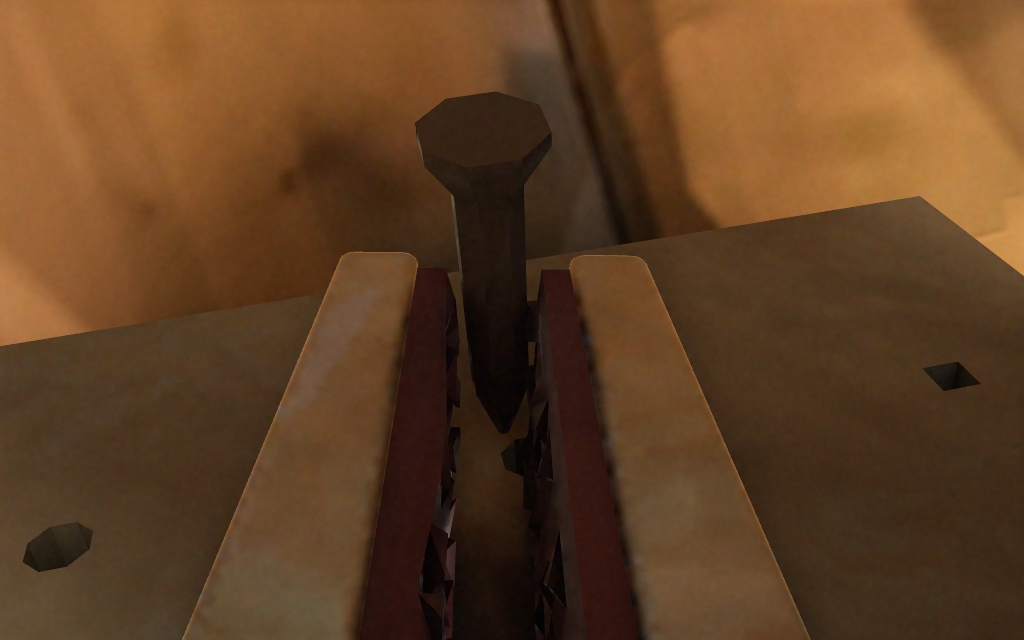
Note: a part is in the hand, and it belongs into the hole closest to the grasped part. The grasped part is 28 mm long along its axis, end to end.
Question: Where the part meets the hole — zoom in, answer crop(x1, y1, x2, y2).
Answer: crop(240, 40, 770, 570)
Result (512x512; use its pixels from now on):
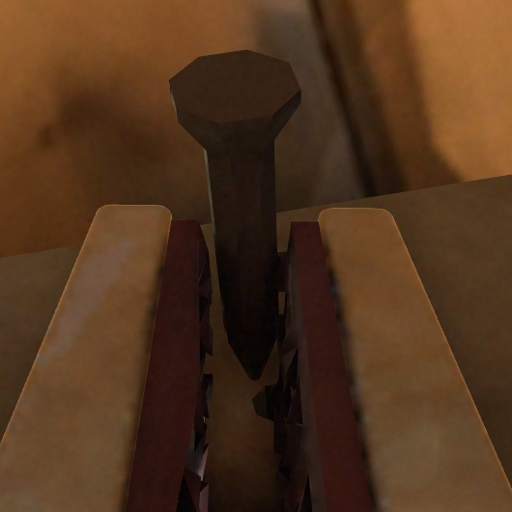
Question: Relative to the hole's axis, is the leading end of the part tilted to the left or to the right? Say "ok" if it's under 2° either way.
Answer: ok
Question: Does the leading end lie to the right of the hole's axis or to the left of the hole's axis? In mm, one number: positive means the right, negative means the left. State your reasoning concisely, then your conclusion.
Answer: Leading end at (254, 375), hole at (282, 401)
Gap along the axis ≈ 3.6 mm
Pushed straight in, it lands at (257, 409)
Its miss has a component of 25.0 px to the left
Scale that way ≈ 11.93 px/mm
Offset = 25.0 / 11.93 = 2.1 mm
Answer: -2.1
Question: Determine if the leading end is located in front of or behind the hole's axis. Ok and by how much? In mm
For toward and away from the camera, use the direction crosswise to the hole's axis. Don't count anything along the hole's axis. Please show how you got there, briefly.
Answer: Leading end at (254, 375), hole at (282, 401)
Gap along the axis ≈ 3.6 mm
Pushed straight in, it lands at (257, 409)
Its miss has a component of 5.7 px toward the viewer
Scale that way ≈ 7.85 px/mm
Offset = 5.7 / 7.85 = 0.7 mm
Answer: in front, 0.7 mm
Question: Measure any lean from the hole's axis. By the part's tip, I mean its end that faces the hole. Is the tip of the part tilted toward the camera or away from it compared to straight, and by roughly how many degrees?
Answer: Away from the camera, 10°
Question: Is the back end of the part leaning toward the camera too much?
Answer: Yes
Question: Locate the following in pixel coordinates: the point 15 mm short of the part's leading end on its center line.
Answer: (244, 237)
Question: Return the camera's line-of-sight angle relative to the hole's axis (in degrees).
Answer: 49°
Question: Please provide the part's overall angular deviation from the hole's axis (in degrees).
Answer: 10°
